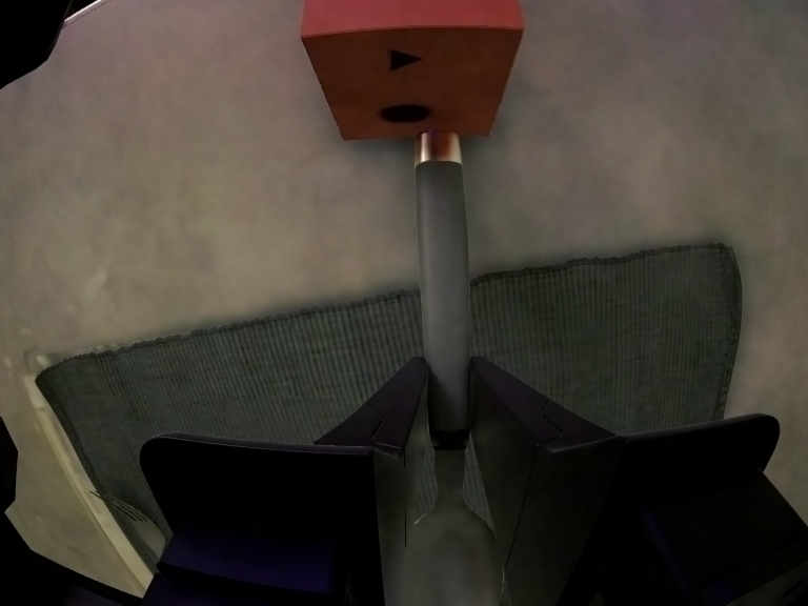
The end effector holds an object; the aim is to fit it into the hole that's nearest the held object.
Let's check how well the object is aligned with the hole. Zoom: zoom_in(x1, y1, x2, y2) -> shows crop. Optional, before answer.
zoom_in(320, 70, 540, 290)
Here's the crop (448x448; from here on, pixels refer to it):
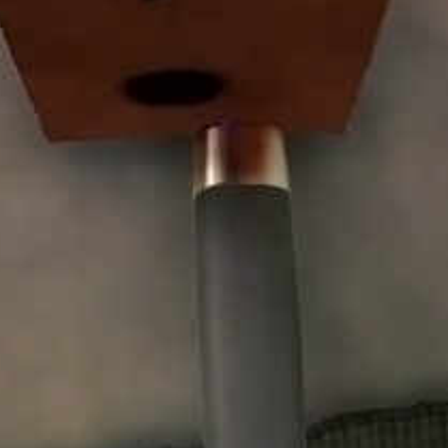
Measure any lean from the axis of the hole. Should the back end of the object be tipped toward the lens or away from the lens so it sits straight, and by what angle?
Away from the lens, 8°
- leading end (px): [237, 135]
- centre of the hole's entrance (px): [174, 89]
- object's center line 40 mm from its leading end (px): [251, 368]
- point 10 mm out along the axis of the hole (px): [175, 141]
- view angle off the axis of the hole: 60°
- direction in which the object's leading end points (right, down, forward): [-0.02, -0.98, 0.21]
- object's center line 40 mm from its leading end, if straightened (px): [249, 378]
